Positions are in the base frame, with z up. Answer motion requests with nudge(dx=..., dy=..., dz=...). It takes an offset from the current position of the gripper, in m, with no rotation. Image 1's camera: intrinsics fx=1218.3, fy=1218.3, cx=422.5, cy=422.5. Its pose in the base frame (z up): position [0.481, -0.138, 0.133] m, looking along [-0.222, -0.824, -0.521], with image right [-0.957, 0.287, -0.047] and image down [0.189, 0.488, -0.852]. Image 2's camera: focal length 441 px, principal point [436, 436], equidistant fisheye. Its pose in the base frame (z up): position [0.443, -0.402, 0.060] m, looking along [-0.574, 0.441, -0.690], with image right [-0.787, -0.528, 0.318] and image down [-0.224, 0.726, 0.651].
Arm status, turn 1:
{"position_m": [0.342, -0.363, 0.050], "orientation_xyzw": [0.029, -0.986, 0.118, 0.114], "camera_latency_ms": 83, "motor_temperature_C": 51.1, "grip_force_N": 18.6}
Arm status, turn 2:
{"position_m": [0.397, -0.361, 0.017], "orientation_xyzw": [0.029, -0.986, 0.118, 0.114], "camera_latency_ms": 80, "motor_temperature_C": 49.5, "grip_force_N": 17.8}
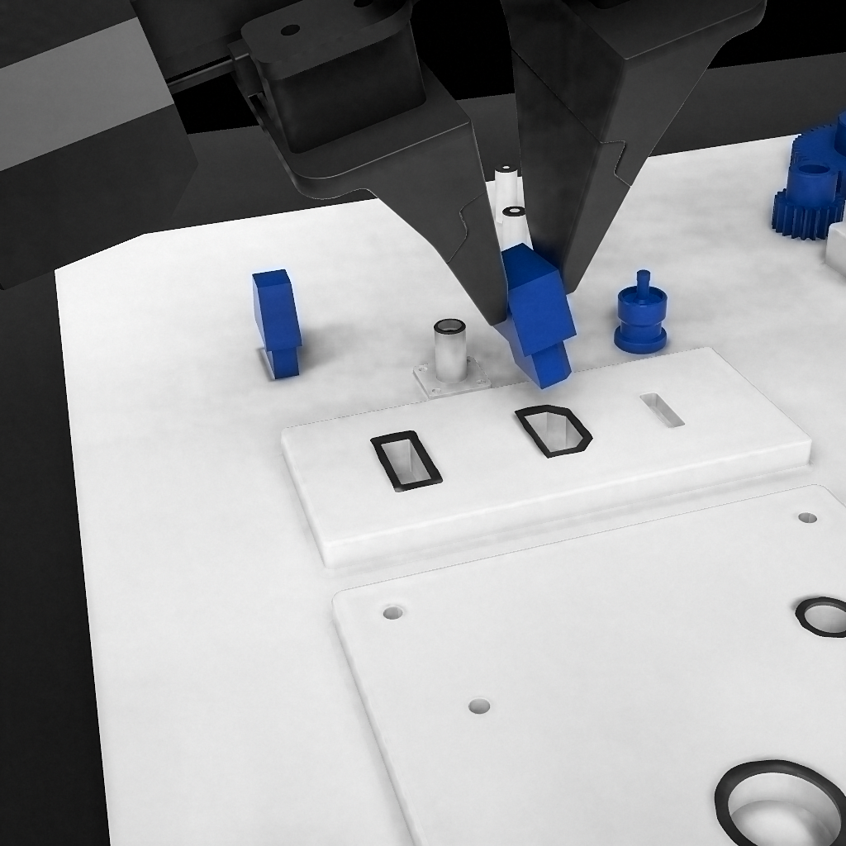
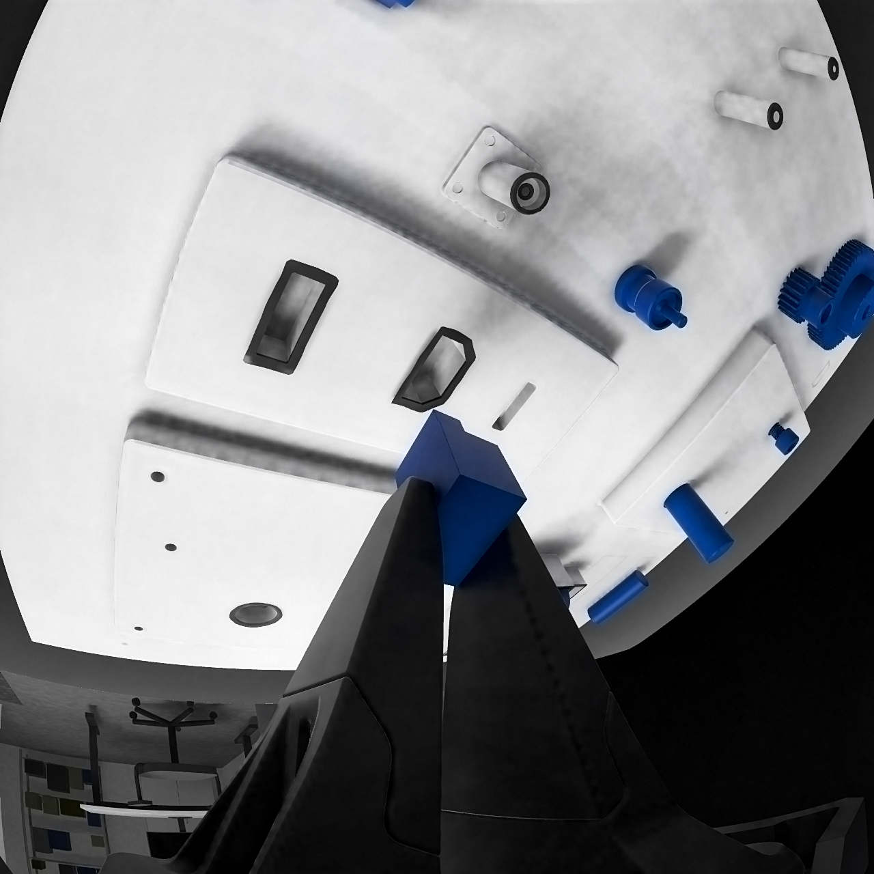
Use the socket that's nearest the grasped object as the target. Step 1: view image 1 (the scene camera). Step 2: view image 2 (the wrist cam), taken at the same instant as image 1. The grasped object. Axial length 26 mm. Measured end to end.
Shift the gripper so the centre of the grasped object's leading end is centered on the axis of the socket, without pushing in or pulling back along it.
nudge(dx=-0.006, dy=-0.007, dz=0.000)
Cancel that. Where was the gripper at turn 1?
[0.342, -0.363, 0.050]
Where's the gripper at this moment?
[0.397, -0.361, 0.017]
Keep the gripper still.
nudge(dx=0.000, dy=0.000, dz=0.000)
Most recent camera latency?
80 ms
